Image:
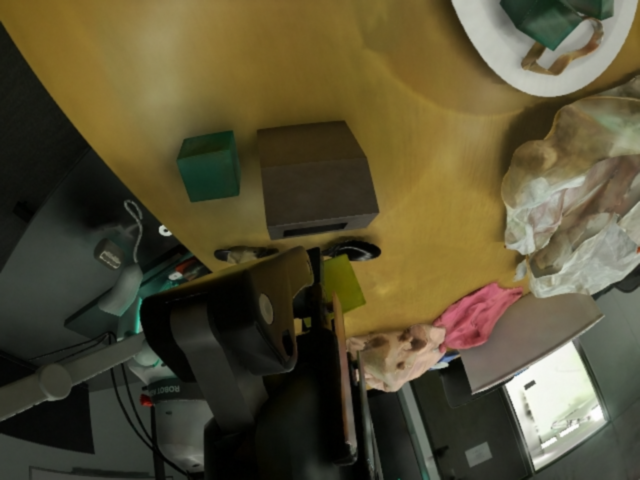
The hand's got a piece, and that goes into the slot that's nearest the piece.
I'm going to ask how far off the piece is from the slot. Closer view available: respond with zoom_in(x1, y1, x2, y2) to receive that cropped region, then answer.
zoom_in(240, 170, 400, 330)
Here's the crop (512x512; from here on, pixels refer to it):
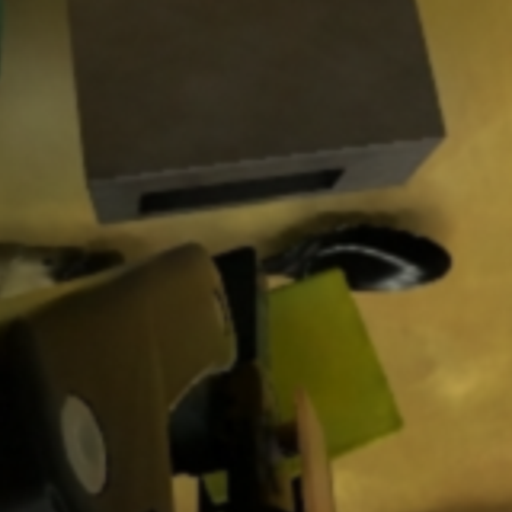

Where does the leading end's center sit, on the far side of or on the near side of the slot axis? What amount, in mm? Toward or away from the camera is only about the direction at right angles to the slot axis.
Can't tell exactly from this view: probably between 5 mm to the near side and 5 mm to the far side. I'd look again from closer, or from another side.

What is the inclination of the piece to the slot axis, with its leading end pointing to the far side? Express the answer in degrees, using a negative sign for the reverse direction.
0

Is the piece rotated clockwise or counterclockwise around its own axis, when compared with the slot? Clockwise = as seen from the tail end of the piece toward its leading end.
counterclockwise

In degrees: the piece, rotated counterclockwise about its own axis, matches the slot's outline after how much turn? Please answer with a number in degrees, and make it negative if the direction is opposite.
-10

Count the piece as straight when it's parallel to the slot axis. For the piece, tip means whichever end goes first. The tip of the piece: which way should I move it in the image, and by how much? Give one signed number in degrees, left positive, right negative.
-12°
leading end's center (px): (245, 301)
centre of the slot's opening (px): (240, 191)
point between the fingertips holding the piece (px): (233, 357)
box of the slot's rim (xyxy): [136, 167, 347, 214]
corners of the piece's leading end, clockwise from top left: (147, 333), (337, 260), (337, 270), (160, 338)
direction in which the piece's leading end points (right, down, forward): [-0.35, -0.91, 0.19]
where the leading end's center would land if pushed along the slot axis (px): (227, 188)
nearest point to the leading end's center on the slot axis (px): (257, 301)
